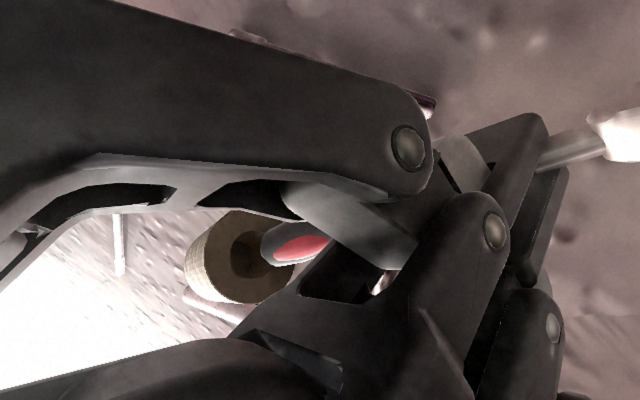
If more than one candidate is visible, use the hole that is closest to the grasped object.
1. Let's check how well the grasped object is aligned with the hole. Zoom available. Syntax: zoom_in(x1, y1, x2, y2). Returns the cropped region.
zoom_in(200, 200, 350, 350)
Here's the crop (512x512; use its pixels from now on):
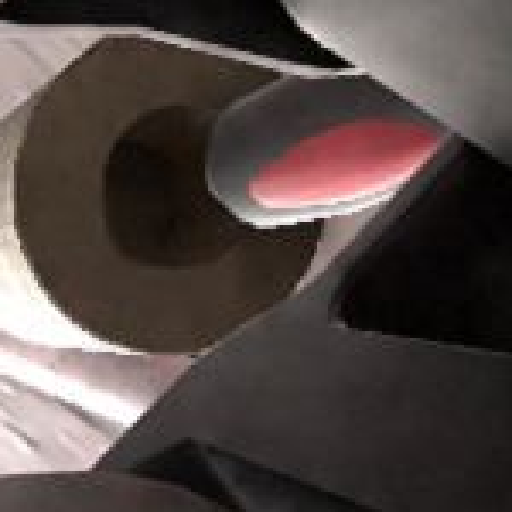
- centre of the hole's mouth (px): x=183, y=185
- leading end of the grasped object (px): x=234, y=171
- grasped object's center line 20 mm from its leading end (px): x=323, y=140
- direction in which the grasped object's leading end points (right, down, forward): [-0.67, 0.30, 0.68]
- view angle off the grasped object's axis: 35 degrees
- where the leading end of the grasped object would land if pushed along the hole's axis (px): x=225, y=173
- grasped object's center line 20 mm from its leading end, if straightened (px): x=295, y=152
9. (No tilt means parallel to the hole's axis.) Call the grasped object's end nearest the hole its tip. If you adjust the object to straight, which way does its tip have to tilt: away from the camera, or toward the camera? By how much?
Away from the camera, 13 degrees
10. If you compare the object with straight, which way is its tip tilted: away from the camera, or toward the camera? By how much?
Toward the camera, 13 degrees
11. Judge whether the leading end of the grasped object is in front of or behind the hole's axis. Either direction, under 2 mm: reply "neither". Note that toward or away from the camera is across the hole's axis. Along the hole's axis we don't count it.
behind
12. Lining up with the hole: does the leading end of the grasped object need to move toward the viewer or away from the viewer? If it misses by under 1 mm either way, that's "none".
toward
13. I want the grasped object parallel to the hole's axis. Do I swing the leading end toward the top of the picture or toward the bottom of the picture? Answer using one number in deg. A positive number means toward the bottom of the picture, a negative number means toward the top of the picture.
-1
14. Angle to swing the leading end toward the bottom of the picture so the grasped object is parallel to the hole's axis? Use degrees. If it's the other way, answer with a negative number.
-1
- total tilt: 13 degrees
